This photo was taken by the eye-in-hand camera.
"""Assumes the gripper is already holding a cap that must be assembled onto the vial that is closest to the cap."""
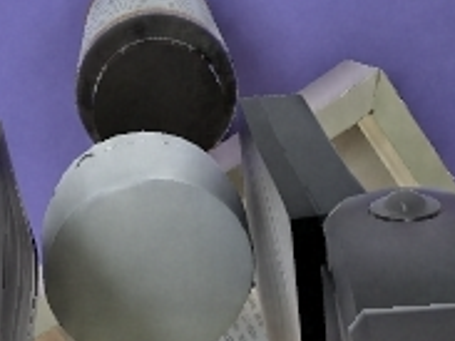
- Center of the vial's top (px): [159, 108]
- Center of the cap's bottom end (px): [143, 218]
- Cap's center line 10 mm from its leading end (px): [148, 259]
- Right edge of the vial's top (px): [224, 107]
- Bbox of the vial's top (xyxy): [93, 44, 223, 171]
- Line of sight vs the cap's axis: 25°
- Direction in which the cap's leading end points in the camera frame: [-0.15, -0.31, 0.94]
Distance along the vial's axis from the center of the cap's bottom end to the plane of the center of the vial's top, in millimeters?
Hard to tell from nearly end-on: roughly 28 to 46 mm. A look from the side would settle it.
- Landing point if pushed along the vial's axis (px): [140, 139]
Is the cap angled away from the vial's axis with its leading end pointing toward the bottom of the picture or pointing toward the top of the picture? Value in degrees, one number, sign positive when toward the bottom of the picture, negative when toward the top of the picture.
-7
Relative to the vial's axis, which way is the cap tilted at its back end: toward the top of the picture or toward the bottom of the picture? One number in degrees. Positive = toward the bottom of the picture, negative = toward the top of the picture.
+7
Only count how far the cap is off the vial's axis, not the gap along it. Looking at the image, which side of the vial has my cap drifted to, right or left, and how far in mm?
Left, 2.7 mm
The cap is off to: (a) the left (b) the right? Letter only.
a
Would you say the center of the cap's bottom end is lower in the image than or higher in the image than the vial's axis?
Lower
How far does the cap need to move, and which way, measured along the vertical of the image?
4.3 mm toward the top
